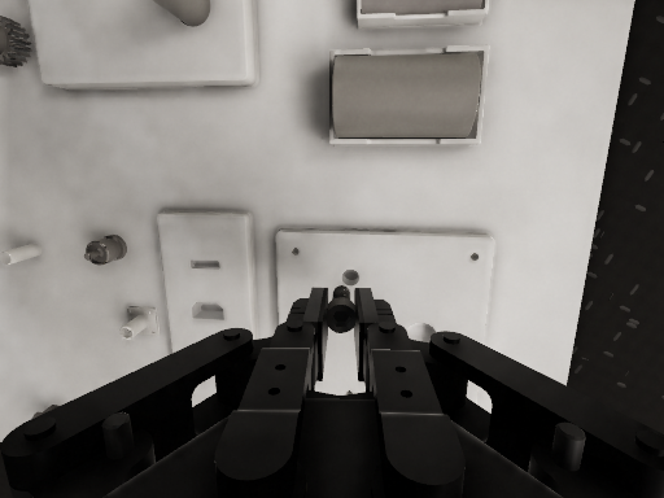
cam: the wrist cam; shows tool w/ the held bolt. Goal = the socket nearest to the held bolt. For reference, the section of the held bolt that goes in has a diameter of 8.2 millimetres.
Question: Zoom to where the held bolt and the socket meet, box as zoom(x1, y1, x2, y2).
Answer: zoom(280, 240, 410, 370)
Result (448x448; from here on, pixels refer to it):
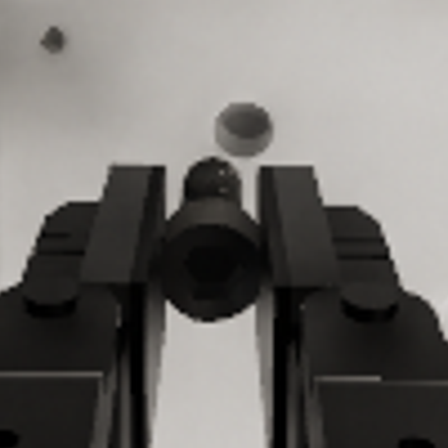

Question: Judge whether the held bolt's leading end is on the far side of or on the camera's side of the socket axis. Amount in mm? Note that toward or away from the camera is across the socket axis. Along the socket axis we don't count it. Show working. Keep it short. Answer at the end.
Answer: Leading end at (212,184), socket at (242,130)
Gap along the axis ≈ 18.9 mm
Pushed straight in, it lands at (224,140)
Its miss has a component of 13.9 px away from the camera
Scale that way ≈ 6.23 px/mm
Offset = 13.9 / 6.23 = 2.2 mm
Answer: far side, 2.2 mm

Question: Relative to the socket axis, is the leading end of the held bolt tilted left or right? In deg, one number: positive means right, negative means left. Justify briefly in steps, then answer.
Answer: Leading end at (212,184)
20 mm back along its center line: (211,244)
If it were straight, that would be at (197,243)
The difference has a component of 14.2 px right
At about 8.15 px/mm, that's 14.2 / 8.15 = 1.7 mm
Its rear end leans asin(1.7 / 20) = 5° that way, so its leading end points left
Answer: -5

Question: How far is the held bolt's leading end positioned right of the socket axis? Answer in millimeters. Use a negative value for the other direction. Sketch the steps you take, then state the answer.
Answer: Leading end at (212,184), socket at (242,130)
Gap along the axis ≈ 18.9 mm
Pushed straight in, it lands at (224,140)
Its miss has a component of 16.1 px left
Scale that way ≈ 6.6 px/mm
Offset = 16.1 / 6.6 = 2.4 mm
Answer: -2.4

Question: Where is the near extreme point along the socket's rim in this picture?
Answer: (249,103)

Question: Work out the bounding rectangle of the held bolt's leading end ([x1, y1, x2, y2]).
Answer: [182, 156, 242, 212]

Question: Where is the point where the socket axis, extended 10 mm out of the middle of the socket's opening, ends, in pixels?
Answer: (237,152)

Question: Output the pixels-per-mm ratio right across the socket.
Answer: 6.6

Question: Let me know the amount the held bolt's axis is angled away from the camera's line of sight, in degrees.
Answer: 21°

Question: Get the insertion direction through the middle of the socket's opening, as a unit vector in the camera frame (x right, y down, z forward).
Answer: [0.12, -0.24, 0.96]

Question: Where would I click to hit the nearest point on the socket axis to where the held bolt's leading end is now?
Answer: (233,174)

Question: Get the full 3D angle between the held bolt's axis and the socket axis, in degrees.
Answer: 5°
